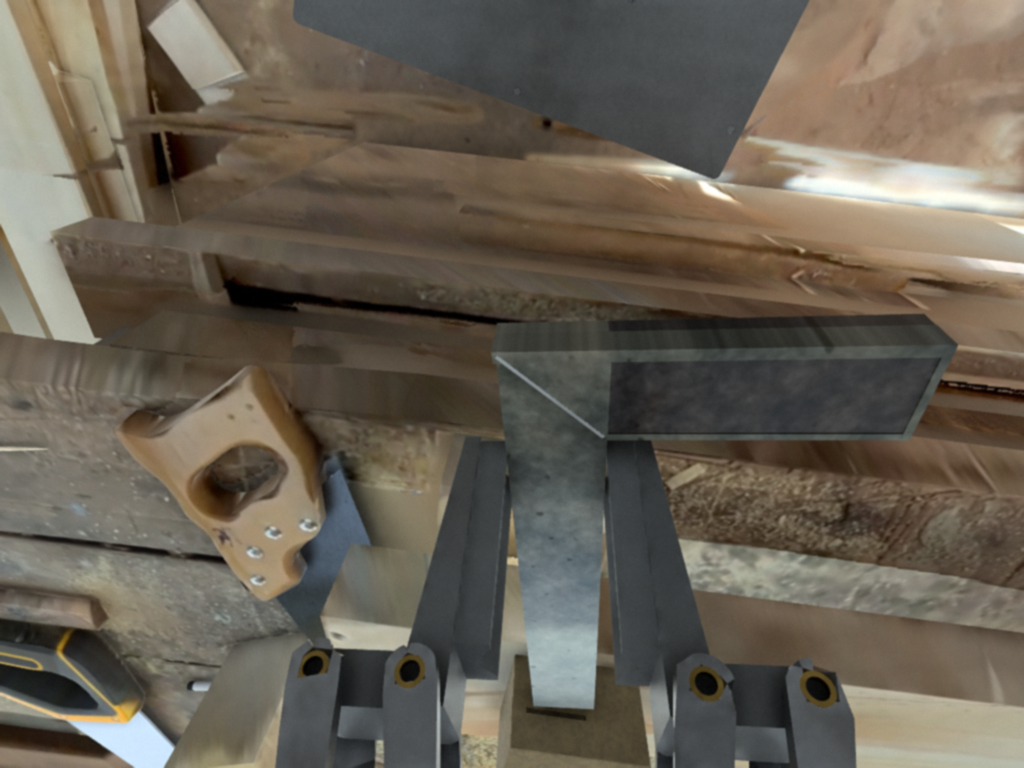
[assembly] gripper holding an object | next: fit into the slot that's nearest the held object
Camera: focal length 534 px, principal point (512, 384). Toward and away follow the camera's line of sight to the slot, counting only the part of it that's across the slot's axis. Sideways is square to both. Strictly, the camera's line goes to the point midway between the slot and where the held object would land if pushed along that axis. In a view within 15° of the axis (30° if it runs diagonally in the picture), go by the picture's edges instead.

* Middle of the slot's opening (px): (556, 714)
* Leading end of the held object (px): (563, 705)
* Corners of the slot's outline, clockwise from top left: (526, 707), (585, 715), (586, 720), (526, 712)
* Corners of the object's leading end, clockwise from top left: (533, 702), (593, 705), (593, 709), (533, 706)
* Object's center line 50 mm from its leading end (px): (562, 652)
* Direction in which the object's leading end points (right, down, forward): [0.07, 0.79, 0.60]
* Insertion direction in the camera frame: [-0.15, 0.84, 0.53]
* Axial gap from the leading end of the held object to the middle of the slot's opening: 8.5 mm
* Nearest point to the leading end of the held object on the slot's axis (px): (559, 704)
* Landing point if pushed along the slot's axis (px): (560, 715)

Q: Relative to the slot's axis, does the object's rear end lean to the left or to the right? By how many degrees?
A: Left, 9°

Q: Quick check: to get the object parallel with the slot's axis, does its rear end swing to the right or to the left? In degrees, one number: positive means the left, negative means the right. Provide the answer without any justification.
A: -9

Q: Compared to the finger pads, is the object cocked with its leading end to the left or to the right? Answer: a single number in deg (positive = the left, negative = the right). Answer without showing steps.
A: 0

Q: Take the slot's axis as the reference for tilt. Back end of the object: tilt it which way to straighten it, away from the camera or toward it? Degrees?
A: Away from the camera, 10°

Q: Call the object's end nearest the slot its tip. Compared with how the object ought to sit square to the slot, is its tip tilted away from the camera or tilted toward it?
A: Away from the camera

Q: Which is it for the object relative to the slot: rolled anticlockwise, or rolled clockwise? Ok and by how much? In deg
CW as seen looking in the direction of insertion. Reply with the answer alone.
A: Clockwise, 1°

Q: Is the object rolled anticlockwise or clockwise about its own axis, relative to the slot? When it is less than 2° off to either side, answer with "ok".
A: ok

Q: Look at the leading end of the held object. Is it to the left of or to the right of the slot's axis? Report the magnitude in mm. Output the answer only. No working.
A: Right, 1.8 mm

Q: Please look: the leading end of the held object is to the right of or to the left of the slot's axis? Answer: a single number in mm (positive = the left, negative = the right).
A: -1.8
